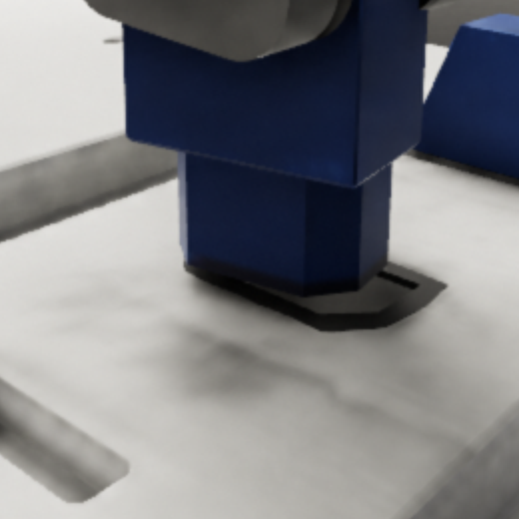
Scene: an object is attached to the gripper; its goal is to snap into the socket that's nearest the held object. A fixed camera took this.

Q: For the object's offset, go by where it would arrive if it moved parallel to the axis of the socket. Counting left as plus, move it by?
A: -2.6 mm
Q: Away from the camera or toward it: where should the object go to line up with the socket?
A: Away from it
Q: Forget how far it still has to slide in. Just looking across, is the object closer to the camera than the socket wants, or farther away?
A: closer
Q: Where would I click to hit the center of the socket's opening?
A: (302, 271)
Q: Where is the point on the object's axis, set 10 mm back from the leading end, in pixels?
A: (273, 148)
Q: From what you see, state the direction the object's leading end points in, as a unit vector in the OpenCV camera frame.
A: [-0.02, 0.96, 0.29]
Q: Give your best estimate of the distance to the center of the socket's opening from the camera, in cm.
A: 8.4 cm
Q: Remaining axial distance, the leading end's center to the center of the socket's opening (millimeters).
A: 2.1 mm
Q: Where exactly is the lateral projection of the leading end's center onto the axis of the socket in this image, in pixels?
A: (303, 249)
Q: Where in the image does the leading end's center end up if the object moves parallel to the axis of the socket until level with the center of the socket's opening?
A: (271, 282)
